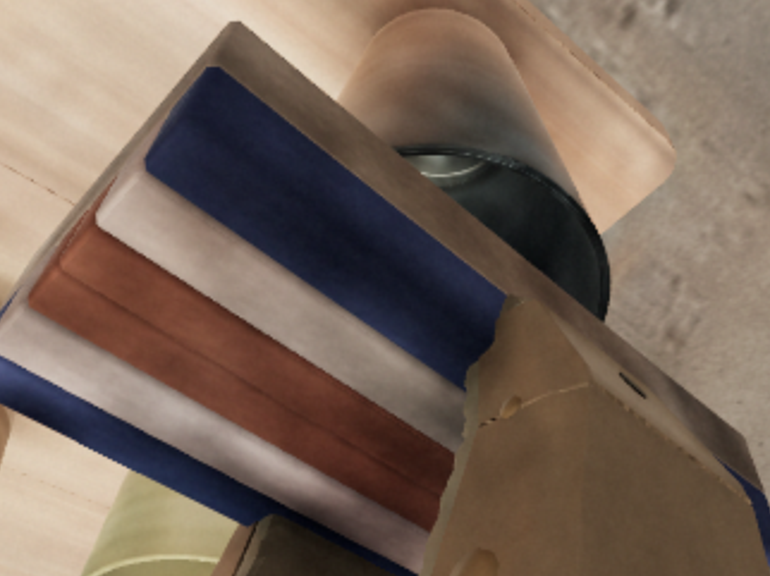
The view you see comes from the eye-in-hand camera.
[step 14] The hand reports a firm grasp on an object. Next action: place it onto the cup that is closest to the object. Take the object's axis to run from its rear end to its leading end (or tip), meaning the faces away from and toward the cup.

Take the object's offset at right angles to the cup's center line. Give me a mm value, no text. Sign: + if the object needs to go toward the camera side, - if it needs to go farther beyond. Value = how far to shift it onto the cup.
-5.9
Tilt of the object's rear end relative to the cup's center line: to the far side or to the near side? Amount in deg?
1° to the near side
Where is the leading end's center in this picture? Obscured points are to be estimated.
(427, 354)
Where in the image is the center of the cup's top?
(435, 304)
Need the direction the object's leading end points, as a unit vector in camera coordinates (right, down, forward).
[-0.03, -0.62, 0.78]
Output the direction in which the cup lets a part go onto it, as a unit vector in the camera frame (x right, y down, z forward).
[-0.04, -0.64, 0.77]
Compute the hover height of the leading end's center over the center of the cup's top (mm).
21.0
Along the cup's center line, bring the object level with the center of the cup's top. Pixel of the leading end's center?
(428, 283)
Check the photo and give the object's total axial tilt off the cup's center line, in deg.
1
